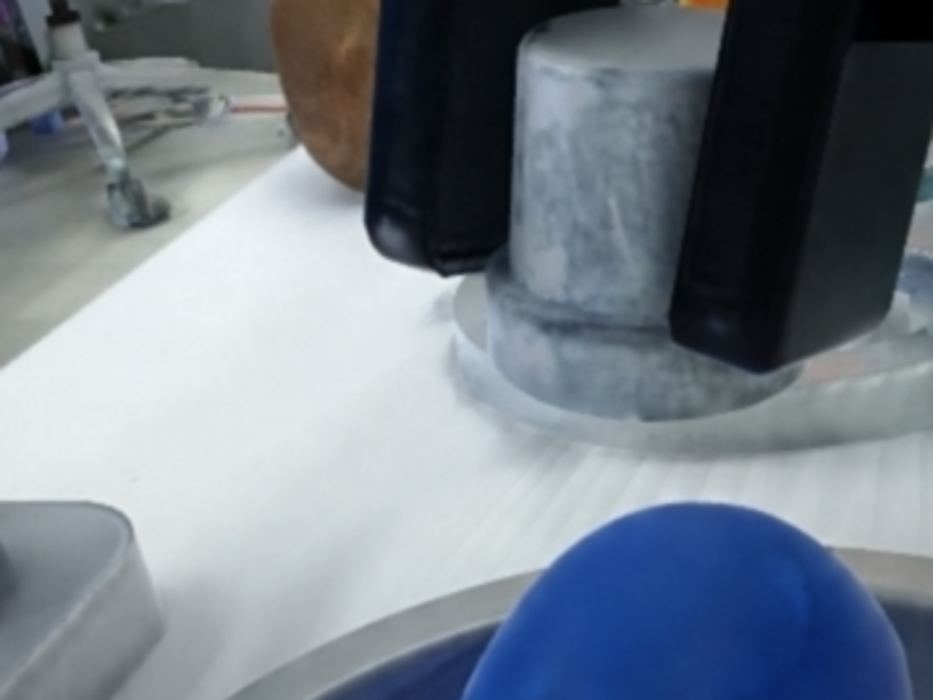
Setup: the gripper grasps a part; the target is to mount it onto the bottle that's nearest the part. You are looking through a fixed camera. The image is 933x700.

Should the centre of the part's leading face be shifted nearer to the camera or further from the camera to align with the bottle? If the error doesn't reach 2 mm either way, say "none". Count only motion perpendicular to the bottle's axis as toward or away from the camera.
Further
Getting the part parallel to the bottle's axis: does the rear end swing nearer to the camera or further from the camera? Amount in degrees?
Further, 4°
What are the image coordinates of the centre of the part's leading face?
(650, 345)
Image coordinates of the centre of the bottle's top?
(669, 543)
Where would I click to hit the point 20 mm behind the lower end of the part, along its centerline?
(652, 96)
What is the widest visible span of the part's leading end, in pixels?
323 px
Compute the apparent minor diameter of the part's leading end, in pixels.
146 px
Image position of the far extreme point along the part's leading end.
(642, 279)
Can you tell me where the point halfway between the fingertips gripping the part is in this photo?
(619, 289)
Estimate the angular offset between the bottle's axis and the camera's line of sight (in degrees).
59°
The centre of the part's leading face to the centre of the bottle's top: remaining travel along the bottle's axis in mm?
20.9 mm
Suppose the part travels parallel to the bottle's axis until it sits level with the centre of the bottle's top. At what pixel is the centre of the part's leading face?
(678, 569)
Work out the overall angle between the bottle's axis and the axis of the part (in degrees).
8°
